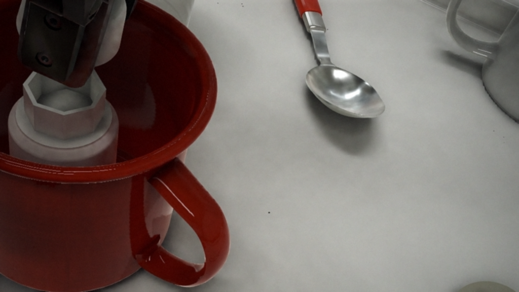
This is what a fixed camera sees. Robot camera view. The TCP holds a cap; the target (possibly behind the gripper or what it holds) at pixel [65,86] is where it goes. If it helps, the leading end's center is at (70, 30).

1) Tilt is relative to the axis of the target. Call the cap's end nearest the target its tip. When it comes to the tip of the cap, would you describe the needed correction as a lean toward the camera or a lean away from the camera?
Toward

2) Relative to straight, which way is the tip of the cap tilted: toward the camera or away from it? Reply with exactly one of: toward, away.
away

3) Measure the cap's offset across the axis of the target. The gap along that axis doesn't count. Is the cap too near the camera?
No

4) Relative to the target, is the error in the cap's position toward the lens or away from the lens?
Away from the lens
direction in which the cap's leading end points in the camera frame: [-0.40, 0.57, 0.71]
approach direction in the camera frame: [-0.23, 0.66, 0.71]

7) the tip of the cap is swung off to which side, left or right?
left

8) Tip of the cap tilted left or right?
Left
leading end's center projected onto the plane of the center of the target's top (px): (69, 74)
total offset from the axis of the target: 6 mm
